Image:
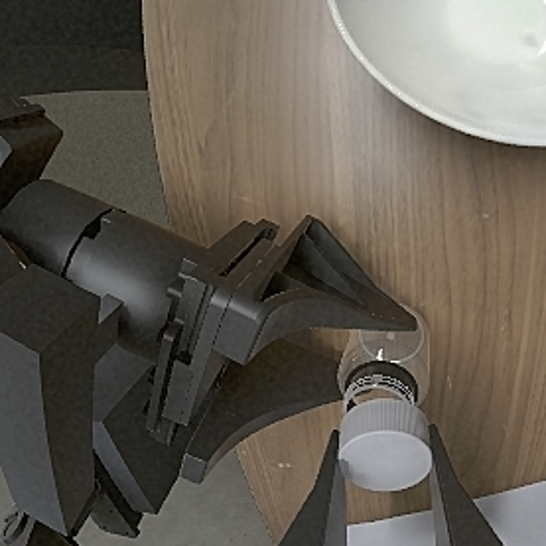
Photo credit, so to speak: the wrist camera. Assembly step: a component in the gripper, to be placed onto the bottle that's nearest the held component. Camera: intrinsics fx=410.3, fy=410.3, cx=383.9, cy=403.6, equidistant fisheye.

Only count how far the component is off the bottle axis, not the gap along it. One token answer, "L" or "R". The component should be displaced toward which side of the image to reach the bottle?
L

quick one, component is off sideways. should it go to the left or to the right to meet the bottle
to the left

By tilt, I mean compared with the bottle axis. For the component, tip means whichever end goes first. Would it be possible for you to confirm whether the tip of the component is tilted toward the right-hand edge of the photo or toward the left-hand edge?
It is tilted toward the left-hand edge.

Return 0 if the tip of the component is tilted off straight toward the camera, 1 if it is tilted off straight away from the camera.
0

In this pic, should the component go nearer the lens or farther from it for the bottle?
Farther
